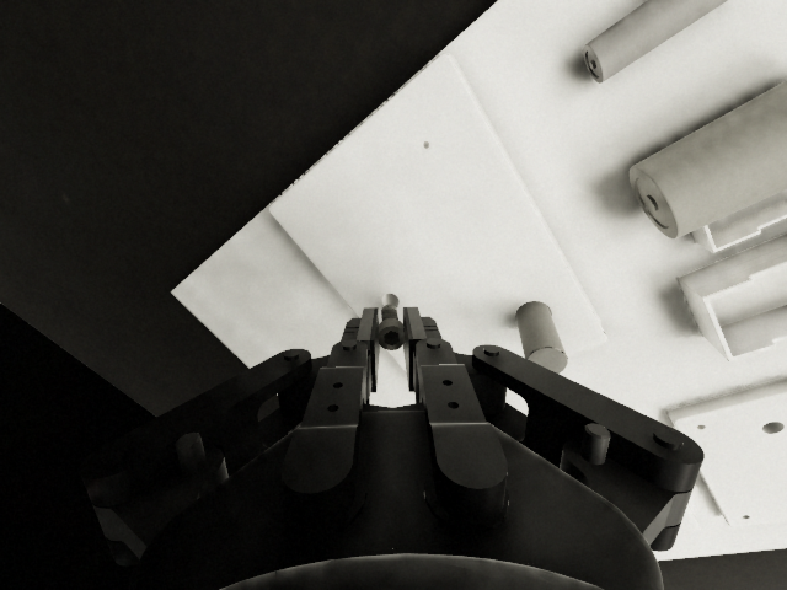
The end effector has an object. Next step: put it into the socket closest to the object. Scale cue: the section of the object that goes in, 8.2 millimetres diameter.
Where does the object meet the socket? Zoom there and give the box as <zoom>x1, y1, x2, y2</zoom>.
<zoom>320, 250, 450, 380</zoom>
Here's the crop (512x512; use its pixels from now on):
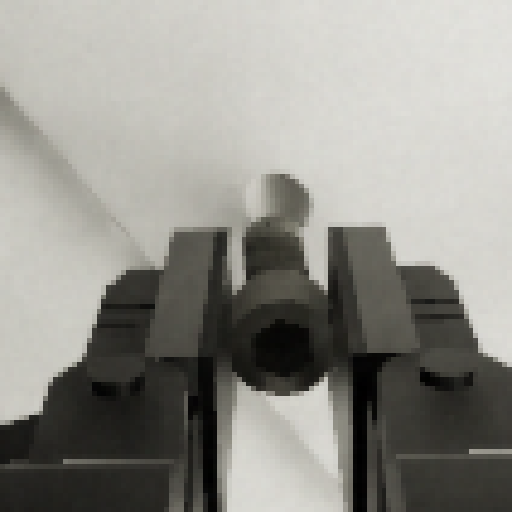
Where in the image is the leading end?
(273, 242)
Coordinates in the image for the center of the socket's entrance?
(278, 202)
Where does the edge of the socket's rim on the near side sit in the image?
(288, 176)
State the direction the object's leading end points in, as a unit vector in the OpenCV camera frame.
[-0.05, -0.39, 0.92]
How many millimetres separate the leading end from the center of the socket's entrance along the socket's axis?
5.9 mm
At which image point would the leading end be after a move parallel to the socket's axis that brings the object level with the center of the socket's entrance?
(282, 220)
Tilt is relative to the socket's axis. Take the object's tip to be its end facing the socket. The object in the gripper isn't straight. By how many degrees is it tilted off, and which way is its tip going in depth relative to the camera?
11°, tip away from the camera
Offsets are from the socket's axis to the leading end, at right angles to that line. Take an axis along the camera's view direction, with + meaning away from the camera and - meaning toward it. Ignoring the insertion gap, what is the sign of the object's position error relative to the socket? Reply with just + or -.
+
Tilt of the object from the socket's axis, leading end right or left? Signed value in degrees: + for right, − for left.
-11
